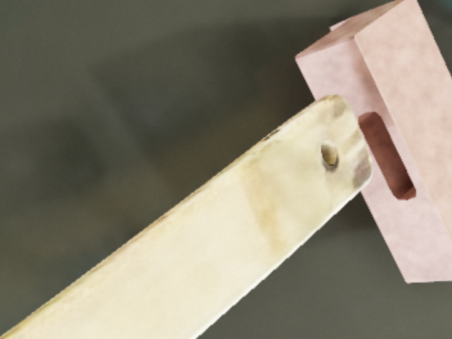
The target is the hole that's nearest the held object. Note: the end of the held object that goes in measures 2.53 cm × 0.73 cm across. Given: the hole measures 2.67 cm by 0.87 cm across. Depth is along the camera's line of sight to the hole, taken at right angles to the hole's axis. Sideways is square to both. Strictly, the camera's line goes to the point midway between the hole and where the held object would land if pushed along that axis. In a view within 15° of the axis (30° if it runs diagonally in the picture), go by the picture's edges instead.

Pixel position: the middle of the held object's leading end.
(354, 133)

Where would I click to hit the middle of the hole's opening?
(387, 156)

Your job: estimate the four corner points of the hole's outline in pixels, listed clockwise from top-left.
(353, 115), (377, 109), (420, 198), (395, 201)

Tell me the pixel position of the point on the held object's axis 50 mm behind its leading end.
(244, 221)

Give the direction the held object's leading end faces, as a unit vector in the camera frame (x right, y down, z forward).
[0.58, -0.47, 0.67]

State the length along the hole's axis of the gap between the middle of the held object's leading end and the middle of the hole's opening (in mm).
9 mm

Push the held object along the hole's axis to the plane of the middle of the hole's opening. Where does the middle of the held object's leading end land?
(374, 117)

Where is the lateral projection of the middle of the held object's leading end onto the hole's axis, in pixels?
(367, 173)

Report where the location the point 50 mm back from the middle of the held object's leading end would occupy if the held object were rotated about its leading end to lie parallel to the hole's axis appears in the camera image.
(225, 236)

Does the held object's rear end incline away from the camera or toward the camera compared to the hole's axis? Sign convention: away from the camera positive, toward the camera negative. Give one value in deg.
-10

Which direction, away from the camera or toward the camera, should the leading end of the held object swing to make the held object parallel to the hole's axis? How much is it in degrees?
Toward, 10°

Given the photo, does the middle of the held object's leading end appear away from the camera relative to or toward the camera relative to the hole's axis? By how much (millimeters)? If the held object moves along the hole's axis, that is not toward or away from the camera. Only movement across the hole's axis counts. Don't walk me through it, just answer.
Toward, 6 mm

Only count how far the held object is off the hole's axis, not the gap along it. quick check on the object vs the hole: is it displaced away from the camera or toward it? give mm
toward the camera, 6 mm

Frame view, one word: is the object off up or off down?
up

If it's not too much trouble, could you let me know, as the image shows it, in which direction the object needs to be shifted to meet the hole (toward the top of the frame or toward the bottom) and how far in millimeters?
Toward the bottom of the frame, 10 mm

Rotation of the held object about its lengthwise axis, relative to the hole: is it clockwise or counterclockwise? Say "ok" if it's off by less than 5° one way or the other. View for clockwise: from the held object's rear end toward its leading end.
ok

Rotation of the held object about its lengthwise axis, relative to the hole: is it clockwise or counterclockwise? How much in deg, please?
Clockwise, 3°
